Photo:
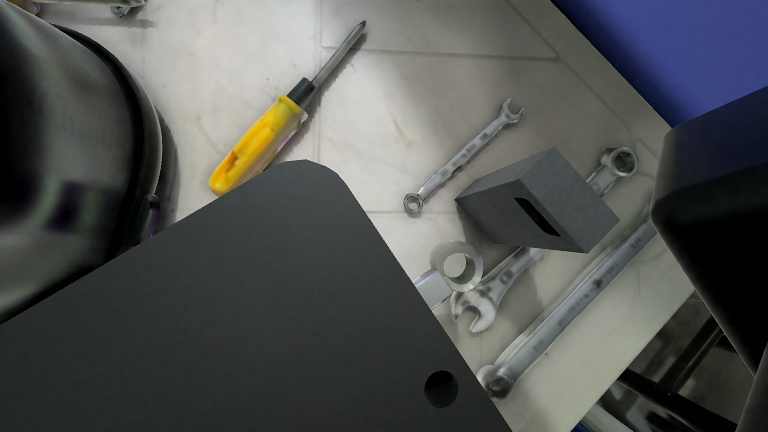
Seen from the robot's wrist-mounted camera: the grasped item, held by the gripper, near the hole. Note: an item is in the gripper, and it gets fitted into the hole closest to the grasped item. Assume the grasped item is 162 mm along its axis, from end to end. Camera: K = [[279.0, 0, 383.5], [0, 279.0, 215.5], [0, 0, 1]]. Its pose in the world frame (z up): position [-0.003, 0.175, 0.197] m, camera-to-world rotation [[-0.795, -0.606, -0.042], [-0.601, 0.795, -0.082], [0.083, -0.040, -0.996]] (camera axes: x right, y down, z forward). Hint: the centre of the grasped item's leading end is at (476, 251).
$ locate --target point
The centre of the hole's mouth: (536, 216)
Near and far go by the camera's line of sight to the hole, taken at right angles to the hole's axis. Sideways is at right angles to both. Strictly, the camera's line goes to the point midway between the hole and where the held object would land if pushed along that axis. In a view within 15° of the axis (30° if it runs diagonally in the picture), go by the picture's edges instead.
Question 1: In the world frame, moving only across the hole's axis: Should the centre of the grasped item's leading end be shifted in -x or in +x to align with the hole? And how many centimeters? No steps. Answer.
0.73 cm -x
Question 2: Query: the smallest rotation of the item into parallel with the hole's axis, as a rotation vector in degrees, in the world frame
[1, 0, 9]
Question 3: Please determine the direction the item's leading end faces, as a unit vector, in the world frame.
[-0.32, -0.95, 0.02]
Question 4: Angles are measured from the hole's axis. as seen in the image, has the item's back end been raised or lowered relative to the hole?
it's been raised.
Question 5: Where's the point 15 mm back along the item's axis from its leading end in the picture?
(450, 269)
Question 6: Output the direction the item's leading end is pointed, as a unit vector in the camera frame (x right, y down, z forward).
[0.83, -0.56, 0.07]
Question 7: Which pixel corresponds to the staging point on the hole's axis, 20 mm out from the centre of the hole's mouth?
(506, 245)
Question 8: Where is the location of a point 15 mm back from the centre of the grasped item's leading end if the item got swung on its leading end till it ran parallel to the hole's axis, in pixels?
(453, 273)
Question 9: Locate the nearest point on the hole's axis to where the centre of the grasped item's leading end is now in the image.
(488, 263)
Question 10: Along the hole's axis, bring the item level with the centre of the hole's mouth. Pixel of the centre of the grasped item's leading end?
(523, 205)
